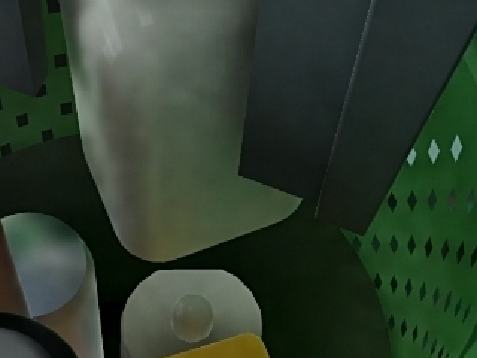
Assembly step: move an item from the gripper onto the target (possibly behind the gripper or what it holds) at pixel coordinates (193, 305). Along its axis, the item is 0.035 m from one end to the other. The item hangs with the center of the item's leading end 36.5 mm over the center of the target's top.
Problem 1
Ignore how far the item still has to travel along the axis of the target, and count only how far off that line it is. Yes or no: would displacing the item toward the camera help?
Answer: No
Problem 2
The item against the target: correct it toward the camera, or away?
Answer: away
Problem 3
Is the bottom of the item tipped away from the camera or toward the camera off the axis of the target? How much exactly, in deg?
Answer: away, 4°
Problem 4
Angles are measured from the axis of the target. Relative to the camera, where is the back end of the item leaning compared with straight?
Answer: Toward the camera
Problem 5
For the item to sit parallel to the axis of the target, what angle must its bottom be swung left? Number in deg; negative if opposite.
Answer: 2
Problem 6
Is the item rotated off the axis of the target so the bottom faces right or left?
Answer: right
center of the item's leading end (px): (192, 164)
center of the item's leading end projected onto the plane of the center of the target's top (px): (184, 313)
